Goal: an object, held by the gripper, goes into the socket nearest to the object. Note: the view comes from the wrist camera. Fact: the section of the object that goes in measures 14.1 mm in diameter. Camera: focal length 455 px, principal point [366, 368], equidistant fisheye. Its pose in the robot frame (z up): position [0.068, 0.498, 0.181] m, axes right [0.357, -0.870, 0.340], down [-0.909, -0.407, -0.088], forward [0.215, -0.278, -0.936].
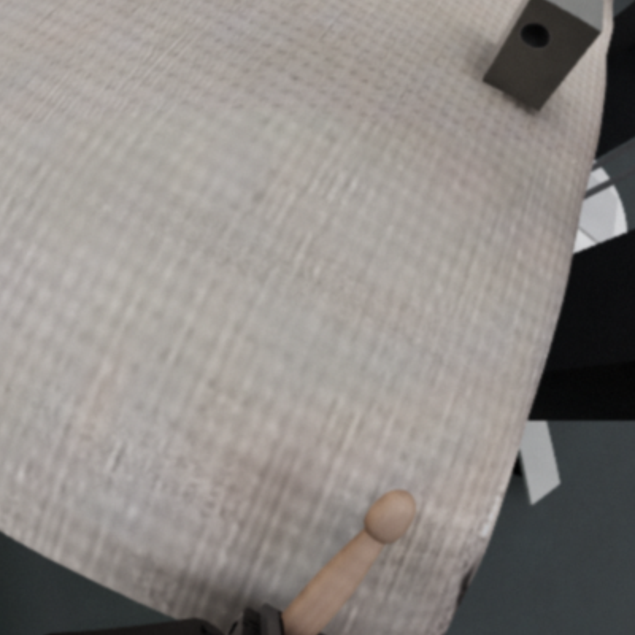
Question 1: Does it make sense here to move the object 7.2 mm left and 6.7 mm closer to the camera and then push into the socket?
Not yet. Swing the object's back end 17 degrees right and 11 degrees closer to the camera, pivoting on its leading end. Then make that move, and guide it straight in.
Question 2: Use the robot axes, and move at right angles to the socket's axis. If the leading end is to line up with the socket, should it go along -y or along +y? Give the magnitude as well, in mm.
9.4 mm +y
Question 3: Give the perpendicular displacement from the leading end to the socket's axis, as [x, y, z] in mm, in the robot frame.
[0.0, 9.4, 2.9]
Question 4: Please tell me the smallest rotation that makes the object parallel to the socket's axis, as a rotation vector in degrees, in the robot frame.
[0, 17, 11]
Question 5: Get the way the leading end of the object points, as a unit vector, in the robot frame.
[0.94, -0.19, 0.28]
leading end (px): [409, 493]
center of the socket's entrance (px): [535, 35]
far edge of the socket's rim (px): [532, 47]
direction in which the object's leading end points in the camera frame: [0.59, -0.80, -0.01]
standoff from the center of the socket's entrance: 237.0 mm
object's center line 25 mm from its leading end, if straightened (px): [381, 564]
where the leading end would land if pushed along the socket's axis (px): [545, 48]
